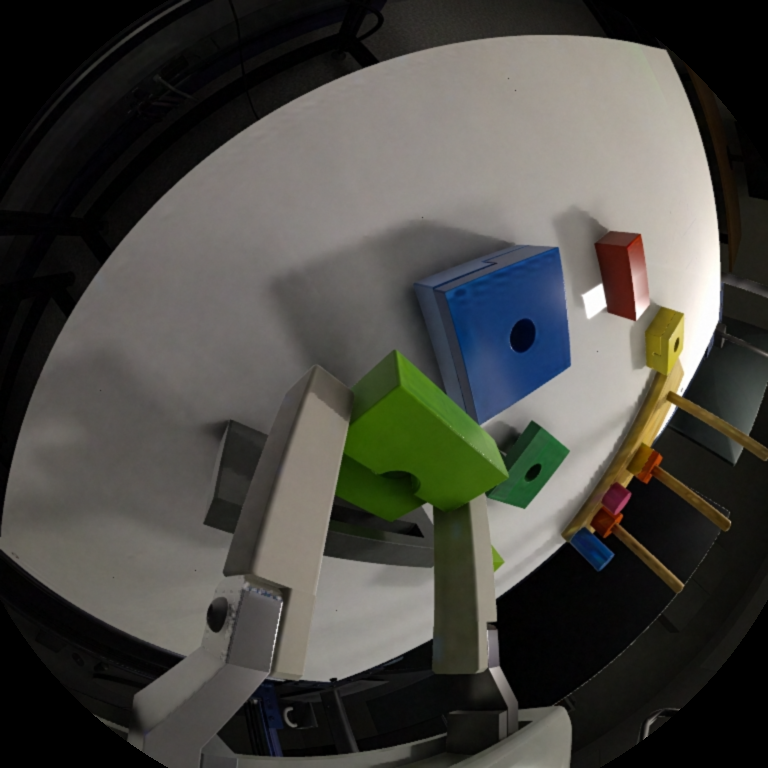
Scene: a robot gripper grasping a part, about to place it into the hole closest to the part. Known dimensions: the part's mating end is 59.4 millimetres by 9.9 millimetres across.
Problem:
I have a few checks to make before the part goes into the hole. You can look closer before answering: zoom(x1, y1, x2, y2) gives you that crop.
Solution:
zoom(220, 270, 550, 600)
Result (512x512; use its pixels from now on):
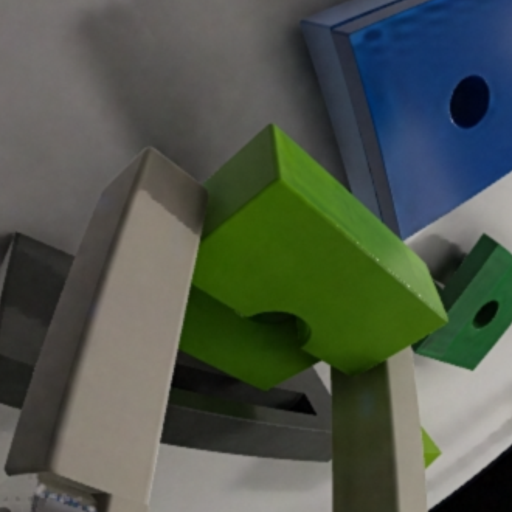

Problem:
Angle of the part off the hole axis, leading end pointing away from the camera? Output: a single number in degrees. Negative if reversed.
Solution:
11

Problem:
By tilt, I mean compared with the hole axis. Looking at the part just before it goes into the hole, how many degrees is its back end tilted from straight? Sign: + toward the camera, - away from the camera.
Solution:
+11°

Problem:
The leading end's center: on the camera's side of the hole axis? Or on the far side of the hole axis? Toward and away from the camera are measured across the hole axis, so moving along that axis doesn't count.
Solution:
camera's side

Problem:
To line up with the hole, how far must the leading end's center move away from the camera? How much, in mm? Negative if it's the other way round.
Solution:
7.3

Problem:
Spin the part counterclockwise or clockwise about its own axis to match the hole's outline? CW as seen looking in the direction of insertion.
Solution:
counterclockwise

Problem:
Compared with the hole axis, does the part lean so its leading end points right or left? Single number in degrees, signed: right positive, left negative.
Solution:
-17
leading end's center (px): (189, 339)
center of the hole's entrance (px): (238, 390)
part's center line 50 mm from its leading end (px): (331, 242)
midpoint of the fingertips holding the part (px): (280, 272)
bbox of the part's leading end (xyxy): [94, 273, 265, 392]
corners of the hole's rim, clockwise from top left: (144, 354), (305, 393), (317, 415), (150, 381)
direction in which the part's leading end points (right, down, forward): [-0.70, 0.60, 0.38]
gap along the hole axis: 8.3 mm
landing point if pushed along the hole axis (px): (175, 360)
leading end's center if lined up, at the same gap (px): (253, 371)
